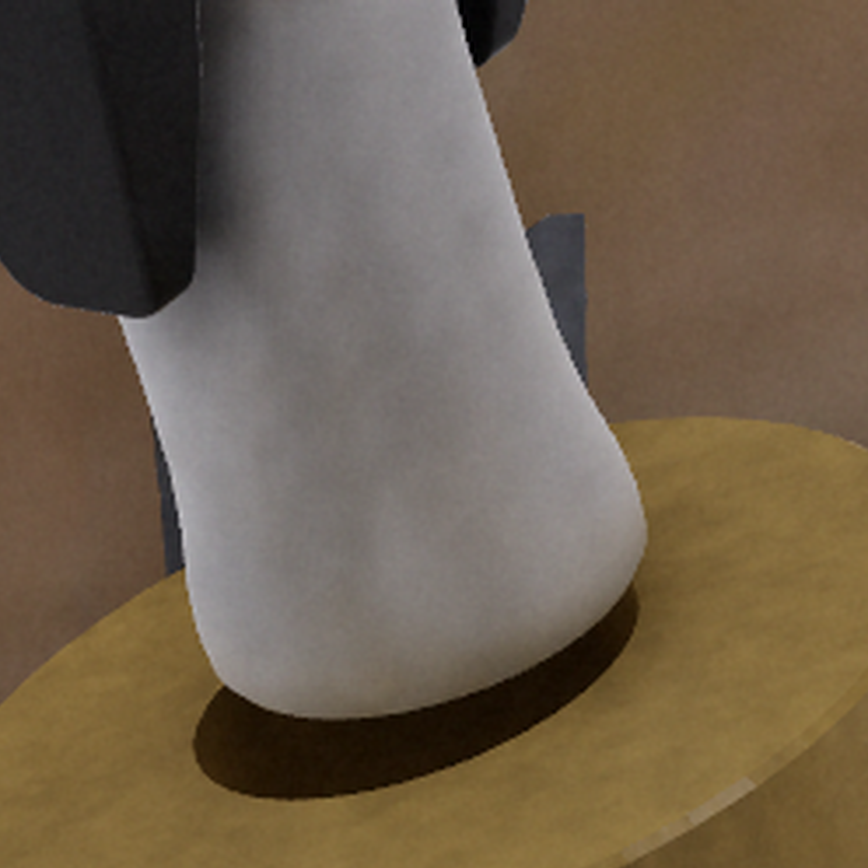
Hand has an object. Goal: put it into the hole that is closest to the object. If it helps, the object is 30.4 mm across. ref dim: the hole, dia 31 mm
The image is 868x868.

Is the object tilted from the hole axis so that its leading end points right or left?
left
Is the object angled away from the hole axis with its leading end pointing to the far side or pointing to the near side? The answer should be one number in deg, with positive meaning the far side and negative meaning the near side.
3
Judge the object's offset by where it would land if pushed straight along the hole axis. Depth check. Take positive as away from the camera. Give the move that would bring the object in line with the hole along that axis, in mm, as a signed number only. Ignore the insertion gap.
-3.7
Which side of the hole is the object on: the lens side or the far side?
the far side
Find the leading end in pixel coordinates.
[432, 604]
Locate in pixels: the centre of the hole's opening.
[414, 670]
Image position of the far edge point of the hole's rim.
[382, 584]
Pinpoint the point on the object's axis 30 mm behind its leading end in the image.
[291, 184]
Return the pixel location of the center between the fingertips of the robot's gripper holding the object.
[285, 182]
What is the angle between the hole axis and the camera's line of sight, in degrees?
66°
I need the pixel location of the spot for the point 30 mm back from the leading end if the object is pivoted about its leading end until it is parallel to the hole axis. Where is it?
[273, 182]
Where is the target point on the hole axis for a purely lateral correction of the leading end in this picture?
[402, 639]
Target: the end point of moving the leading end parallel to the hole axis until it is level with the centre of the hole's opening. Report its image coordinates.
[444, 635]
